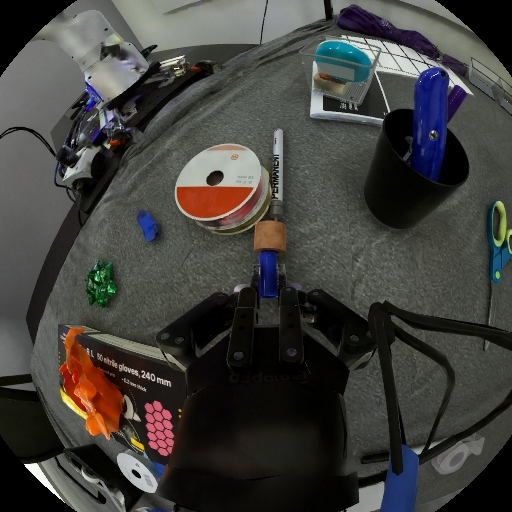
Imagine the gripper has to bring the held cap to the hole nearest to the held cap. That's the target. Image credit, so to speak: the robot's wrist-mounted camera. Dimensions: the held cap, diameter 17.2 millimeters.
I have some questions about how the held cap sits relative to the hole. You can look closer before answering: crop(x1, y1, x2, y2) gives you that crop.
crop(210, 210, 310, 310)
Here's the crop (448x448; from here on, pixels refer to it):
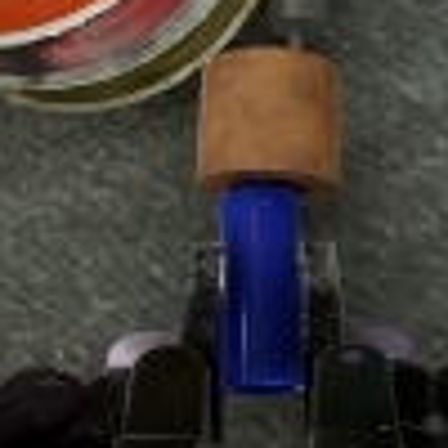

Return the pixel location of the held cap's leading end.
[258, 198]

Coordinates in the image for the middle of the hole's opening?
[268, 189]

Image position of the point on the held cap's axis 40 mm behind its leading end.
[264, 388]

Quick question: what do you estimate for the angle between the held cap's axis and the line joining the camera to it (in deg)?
70 degrees

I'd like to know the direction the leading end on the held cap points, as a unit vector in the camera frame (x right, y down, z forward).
[-0.02, -0.94, 0.33]

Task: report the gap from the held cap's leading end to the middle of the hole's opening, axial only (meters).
0.0015 m

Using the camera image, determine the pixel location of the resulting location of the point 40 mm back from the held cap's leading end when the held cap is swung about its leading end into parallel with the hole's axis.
[251, 389]

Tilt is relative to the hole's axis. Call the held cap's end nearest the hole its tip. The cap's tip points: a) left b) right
a

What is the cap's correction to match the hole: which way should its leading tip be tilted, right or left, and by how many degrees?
Right, 4 degrees

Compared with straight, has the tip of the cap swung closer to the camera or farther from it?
farther

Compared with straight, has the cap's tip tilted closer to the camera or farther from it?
Farther from the camera.

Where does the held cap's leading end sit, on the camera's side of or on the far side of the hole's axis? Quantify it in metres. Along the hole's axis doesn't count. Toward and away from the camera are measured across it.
Unclear from this view: probably between 0.0070 m to the camera's side and 0.0080 m to the far side. I'd look again from closer, or from another side.

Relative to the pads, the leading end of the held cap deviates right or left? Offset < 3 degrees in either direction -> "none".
none

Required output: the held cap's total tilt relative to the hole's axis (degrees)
6 degrees
